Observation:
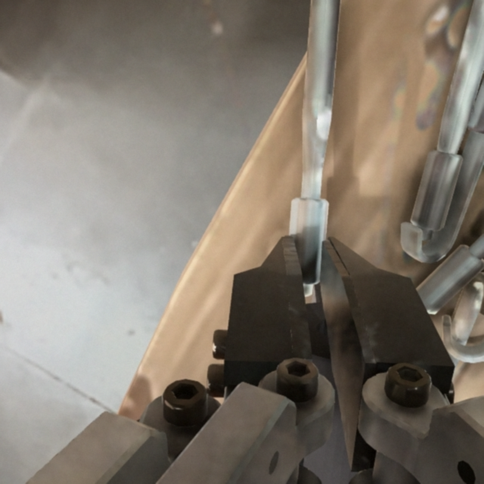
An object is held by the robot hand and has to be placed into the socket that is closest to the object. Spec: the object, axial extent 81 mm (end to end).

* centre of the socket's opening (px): x=339, y=329
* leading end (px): x=302, y=295
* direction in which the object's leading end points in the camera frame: [-0.06, 0.99, 0.15]
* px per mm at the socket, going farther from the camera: 1.9

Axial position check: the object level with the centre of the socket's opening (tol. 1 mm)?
no
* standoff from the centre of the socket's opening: 5.8 mm
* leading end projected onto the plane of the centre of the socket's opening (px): x=300, y=317
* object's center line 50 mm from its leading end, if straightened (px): x=324, y=80

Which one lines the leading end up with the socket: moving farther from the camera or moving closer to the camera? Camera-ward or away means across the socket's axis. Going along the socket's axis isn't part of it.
closer

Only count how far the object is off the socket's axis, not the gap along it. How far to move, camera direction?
3.7 mm toward the camera.

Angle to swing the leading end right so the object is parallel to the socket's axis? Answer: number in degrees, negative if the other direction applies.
-1

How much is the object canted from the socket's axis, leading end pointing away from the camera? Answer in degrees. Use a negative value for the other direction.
-9

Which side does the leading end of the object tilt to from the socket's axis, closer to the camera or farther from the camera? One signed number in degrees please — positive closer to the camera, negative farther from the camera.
9
